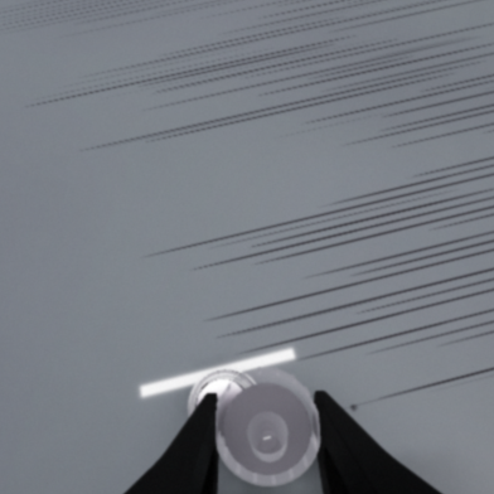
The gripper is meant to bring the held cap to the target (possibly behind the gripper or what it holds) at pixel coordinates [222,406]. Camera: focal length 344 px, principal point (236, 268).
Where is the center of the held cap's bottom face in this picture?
(265, 416)

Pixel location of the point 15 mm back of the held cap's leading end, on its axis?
(267, 435)

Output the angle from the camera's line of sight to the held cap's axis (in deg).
18

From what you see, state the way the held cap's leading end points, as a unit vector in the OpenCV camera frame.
[0.04, 0.10, 0.99]

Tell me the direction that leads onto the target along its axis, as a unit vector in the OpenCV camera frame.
[0.06, 0.41, 0.91]

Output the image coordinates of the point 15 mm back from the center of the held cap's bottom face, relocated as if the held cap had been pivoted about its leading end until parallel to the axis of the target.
(266, 416)

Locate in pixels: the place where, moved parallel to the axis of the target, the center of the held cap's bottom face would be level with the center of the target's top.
(264, 417)

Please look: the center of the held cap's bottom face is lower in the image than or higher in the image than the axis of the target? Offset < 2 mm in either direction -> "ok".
lower

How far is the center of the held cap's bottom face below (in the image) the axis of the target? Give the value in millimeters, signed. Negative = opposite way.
+3.9

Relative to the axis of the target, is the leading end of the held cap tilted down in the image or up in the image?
up

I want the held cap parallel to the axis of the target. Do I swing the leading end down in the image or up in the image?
down

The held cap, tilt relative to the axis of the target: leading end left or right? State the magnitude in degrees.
1° left

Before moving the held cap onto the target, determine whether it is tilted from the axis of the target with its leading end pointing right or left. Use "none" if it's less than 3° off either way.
none

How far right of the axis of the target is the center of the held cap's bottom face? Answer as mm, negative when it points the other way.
+15.6

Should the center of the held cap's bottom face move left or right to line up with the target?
left
